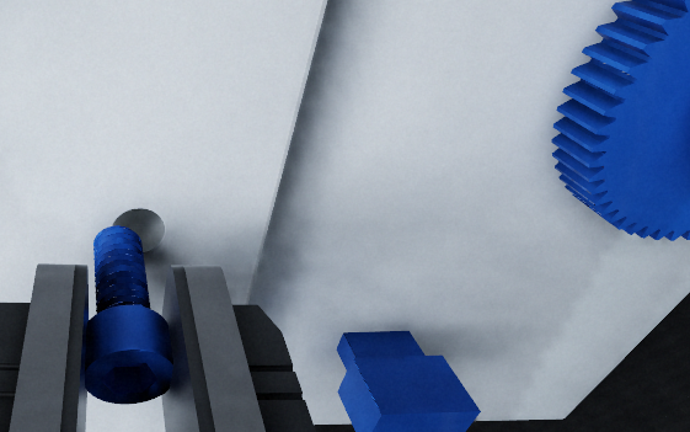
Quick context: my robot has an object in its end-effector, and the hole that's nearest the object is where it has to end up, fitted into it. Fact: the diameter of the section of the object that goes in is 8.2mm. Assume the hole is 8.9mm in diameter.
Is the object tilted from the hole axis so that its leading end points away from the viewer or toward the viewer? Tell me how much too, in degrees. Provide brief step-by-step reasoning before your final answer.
If it were straight, the object would be seen about 36° from end-on
It's seen about 40° from end-on
Its rear end leans 40 - 36 = 4° away from the viewer, so its leading end points toward the viewer
=> Toward, 4°
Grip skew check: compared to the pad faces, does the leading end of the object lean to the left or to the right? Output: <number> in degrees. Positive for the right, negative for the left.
-3
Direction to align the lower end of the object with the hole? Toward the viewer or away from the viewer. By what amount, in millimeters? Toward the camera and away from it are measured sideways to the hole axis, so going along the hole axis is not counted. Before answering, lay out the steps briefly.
Leading end at (117,243), hole at (138,231)
Gap along the axis ≈ 1.7 mm
Pushed straight in, it lands at (117,237)
Its miss has a component of 3.4 px away from the viewer
Scale that way ≈ 4.79 px/mm
Offset = 3.4 / 4.79 = 0.7 mm
=> Toward, 0.7 mm
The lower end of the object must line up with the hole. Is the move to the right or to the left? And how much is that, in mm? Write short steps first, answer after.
Leading end at (117,243), hole at (138,231)
Gap along the axis ≈ 1.7 mm
Pushed straight in, it lands at (117,237)
Its miss has a component of 21.7 px to the left
Scale that way ≈ 5.79 px/mm
Offset = 21.7 / 5.79 = 3.7 mm
=> Right, 3.7 mm
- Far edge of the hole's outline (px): (140,253)
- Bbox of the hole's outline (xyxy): [112, 209, 164, 253]
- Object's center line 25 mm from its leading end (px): (128,360)
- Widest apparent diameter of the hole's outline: 52 px
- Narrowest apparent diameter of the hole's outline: 43 px
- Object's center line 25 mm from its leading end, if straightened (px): (126,350)
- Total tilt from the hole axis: 5°
